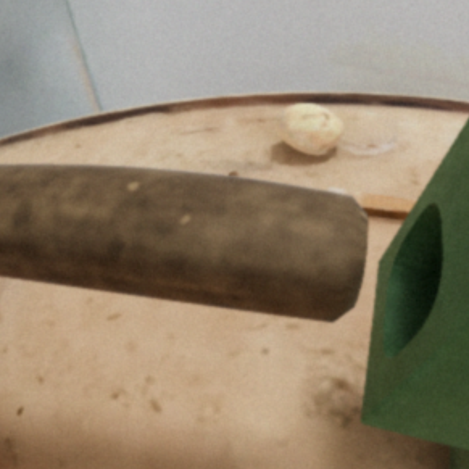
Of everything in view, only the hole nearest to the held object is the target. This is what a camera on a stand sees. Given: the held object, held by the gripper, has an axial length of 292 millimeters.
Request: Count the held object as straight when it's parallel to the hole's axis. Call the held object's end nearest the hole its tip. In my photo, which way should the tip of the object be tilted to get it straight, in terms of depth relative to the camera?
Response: Away from the camera
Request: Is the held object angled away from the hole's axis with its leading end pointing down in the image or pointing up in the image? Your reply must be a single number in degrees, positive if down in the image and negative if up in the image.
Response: -10
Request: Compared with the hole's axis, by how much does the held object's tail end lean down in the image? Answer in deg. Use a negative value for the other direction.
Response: 10
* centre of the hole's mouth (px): (410, 277)
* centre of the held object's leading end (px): (360, 260)
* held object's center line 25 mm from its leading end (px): (226, 239)
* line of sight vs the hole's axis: 72 deg
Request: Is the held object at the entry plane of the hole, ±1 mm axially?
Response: no
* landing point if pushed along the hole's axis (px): (409, 278)
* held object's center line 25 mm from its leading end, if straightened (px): (230, 217)
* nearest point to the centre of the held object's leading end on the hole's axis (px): (361, 259)
